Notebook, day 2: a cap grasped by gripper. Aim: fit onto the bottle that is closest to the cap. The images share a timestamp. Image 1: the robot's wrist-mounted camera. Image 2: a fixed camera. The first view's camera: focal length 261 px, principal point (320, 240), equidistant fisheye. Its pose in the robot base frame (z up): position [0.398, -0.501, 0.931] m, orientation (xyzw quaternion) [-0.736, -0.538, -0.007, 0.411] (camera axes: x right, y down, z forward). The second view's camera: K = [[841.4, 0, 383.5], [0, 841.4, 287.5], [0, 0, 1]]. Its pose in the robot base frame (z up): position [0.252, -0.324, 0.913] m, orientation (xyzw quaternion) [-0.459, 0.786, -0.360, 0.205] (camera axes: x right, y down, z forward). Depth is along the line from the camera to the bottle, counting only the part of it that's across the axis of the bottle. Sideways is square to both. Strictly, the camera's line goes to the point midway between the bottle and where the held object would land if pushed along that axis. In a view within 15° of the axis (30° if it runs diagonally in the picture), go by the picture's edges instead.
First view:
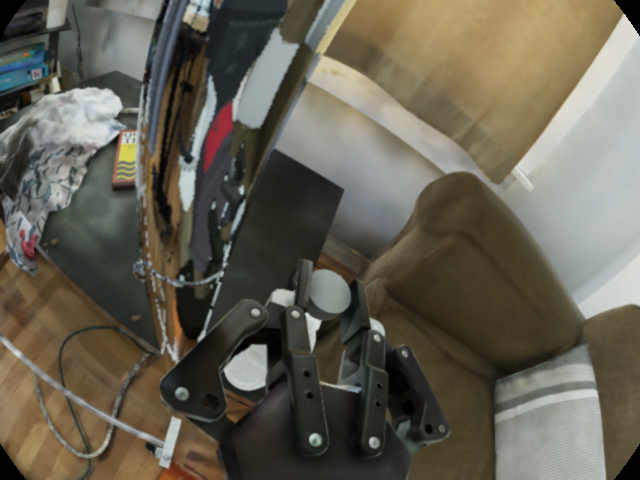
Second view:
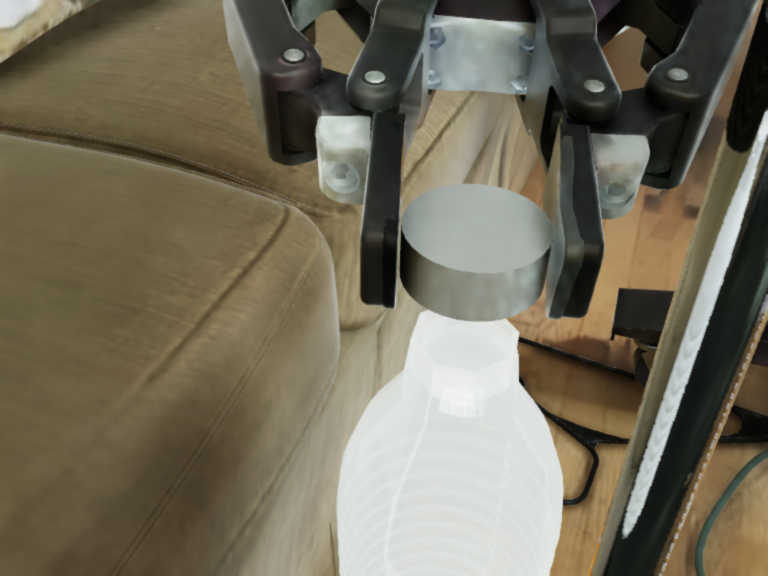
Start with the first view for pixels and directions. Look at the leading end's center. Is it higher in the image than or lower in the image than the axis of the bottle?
Higher
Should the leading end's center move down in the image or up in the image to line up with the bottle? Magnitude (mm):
Down, 1.6 mm
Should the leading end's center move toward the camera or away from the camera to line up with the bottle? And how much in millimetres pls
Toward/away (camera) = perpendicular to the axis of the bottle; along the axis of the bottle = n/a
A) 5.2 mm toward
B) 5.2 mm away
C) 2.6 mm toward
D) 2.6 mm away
C
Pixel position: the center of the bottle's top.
(306, 315)
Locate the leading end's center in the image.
(320, 299)
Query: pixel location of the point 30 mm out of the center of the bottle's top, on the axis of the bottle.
(327, 296)
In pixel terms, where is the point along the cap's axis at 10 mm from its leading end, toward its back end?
(328, 291)
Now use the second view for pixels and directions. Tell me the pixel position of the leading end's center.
(471, 273)
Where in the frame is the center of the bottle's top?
(465, 336)
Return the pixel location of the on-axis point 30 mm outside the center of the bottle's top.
(475, 228)
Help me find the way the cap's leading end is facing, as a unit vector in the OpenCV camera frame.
[-0.02, 0.76, 0.64]
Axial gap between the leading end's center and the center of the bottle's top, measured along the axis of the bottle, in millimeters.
21.0 mm
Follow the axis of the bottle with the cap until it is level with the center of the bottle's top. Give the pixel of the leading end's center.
(464, 345)
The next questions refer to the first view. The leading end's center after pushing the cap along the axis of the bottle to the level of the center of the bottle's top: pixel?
(307, 312)
